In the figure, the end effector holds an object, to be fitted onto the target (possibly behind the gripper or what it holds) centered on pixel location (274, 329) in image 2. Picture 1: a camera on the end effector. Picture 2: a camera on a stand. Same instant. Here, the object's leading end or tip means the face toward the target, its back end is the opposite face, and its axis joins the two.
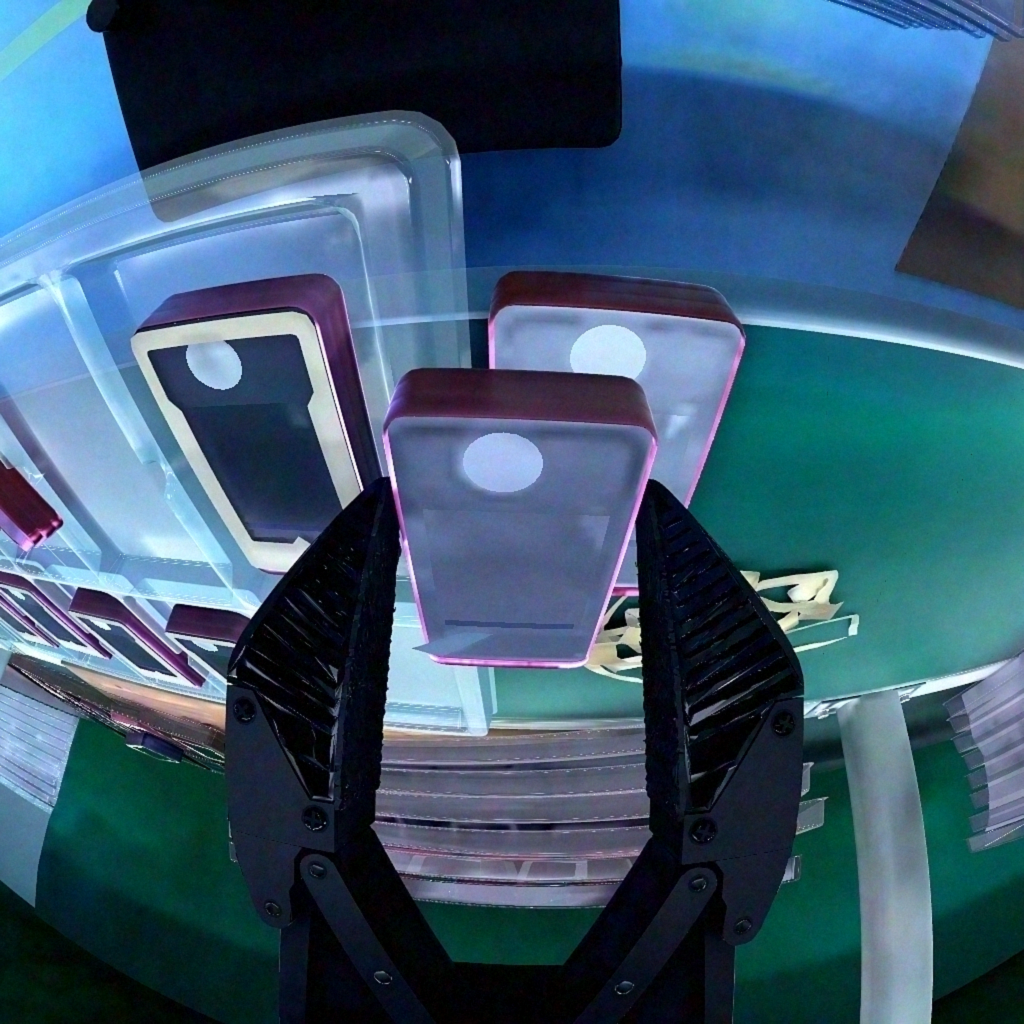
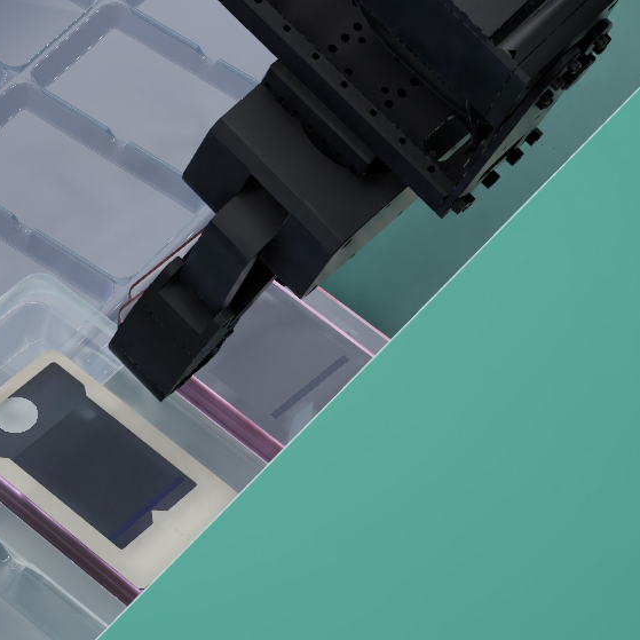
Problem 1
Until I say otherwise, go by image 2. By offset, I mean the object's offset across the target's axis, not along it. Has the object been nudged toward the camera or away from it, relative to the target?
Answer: Toward it
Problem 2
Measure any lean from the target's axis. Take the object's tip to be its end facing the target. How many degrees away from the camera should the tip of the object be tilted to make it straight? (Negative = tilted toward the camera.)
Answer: 2°
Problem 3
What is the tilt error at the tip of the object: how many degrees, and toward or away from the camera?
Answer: 2° toward the camera
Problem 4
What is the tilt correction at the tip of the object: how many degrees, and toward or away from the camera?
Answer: 2° away from the camera
